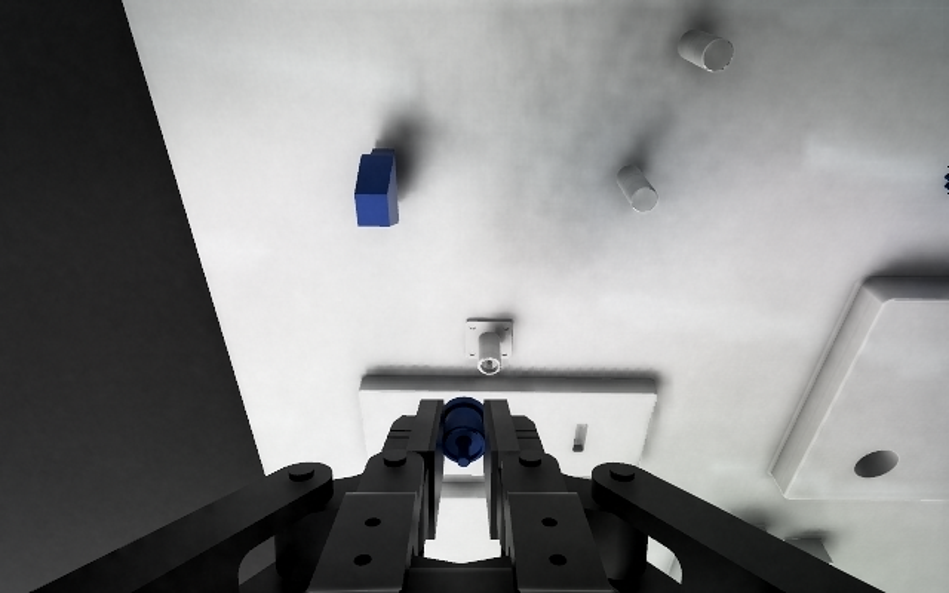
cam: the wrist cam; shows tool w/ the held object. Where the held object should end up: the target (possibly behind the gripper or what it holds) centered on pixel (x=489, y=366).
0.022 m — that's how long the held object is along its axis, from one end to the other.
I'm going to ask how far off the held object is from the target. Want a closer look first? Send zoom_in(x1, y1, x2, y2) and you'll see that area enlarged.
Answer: zoom_in(370, 280, 580, 490)
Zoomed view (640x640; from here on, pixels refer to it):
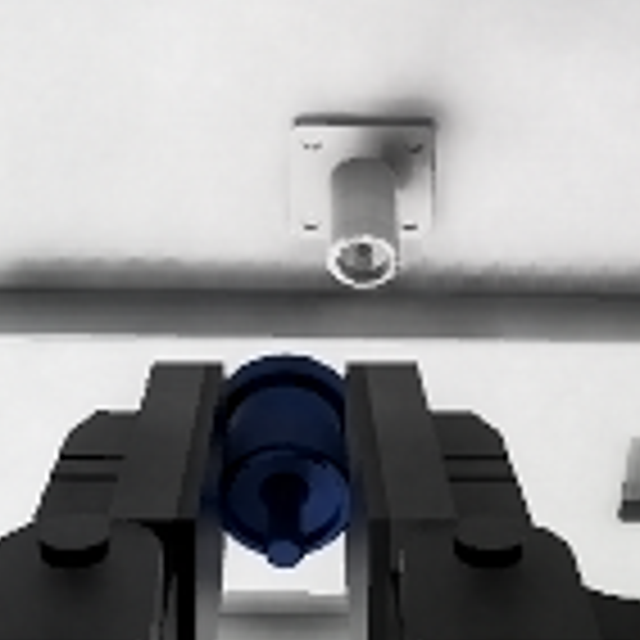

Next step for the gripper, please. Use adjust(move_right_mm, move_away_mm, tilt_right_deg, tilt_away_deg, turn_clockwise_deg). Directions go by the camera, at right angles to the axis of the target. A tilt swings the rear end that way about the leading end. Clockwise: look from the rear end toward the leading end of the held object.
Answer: adjust(8.6, 3.2, -1, 10, 0)
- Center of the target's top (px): (364, 262)
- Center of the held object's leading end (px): (285, 410)
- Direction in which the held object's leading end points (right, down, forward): [-0.02, -0.39, 0.92]
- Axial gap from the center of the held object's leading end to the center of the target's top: 26.7 mm
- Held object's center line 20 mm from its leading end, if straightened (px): (281, 571)
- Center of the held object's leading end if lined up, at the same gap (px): (370, 432)
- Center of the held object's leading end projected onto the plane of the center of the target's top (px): (289, 241)
